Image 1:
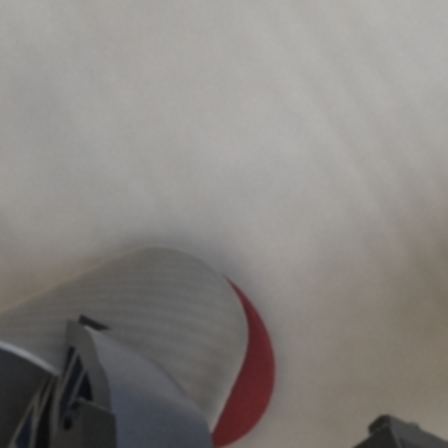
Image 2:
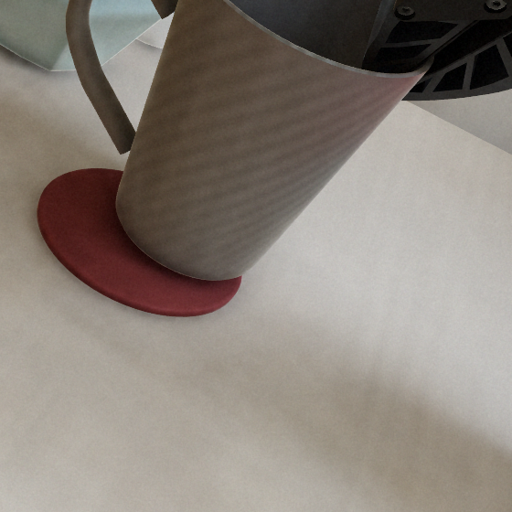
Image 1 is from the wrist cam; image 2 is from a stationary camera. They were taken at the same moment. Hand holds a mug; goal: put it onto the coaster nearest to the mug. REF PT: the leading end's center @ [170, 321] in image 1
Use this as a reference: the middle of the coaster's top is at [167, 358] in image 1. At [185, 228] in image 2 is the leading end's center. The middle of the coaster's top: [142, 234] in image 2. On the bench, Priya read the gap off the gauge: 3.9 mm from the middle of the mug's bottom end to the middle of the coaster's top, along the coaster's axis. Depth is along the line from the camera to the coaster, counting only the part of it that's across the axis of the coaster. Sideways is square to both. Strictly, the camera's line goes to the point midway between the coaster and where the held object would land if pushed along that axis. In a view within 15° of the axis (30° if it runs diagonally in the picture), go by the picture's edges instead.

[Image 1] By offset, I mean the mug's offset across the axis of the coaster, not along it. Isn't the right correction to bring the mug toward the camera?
No
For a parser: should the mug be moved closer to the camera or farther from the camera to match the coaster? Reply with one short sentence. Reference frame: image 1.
It should be moved farther from the camera.
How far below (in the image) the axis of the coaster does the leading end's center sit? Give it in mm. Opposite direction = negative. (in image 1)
-10
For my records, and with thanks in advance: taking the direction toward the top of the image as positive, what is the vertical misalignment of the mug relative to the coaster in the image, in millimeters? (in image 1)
+10 mm
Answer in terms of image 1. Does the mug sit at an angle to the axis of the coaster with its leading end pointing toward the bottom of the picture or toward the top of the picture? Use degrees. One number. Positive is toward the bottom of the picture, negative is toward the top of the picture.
-3
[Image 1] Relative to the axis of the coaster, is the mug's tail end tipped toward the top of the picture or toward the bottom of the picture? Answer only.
down
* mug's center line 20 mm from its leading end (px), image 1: [147, 344]
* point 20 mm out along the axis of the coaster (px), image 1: [143, 380]
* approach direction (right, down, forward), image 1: [0.55, -0.19, 0.81]
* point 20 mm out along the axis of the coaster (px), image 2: [162, 195]
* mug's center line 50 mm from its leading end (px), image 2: [240, 129]
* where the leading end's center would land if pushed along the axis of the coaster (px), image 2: [182, 235]
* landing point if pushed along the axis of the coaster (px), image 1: [175, 317]
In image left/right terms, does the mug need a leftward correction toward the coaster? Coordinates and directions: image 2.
Yes
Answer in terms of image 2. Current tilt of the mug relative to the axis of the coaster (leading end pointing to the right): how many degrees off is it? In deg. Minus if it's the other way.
-1
